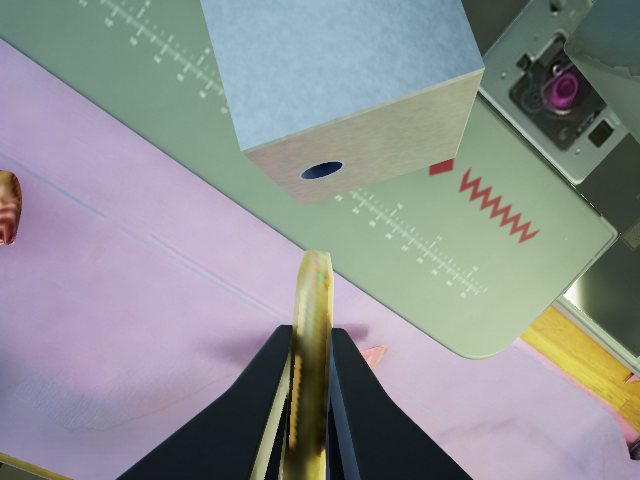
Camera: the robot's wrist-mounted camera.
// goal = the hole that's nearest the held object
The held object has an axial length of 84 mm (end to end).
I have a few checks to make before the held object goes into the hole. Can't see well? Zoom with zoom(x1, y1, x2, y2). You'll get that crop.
zoom(210, 110, 500, 400)
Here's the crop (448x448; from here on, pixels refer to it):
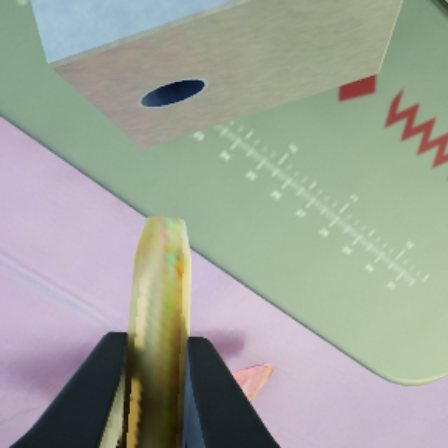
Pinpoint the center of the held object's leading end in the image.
(165, 214)
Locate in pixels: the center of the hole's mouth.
(172, 93)
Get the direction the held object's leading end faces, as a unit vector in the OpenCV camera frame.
[0.06, -0.99, 0.16]
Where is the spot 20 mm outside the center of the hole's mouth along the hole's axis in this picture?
(209, 216)
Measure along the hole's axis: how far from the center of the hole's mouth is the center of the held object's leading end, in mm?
17.9 mm
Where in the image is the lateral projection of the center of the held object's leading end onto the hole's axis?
(205, 203)
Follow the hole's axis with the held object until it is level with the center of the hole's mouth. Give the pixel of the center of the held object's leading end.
(133, 103)
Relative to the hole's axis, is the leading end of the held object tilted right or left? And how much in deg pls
19° right
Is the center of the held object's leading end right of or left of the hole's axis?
Left
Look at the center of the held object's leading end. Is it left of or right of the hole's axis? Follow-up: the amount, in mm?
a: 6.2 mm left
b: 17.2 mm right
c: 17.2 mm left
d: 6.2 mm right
a
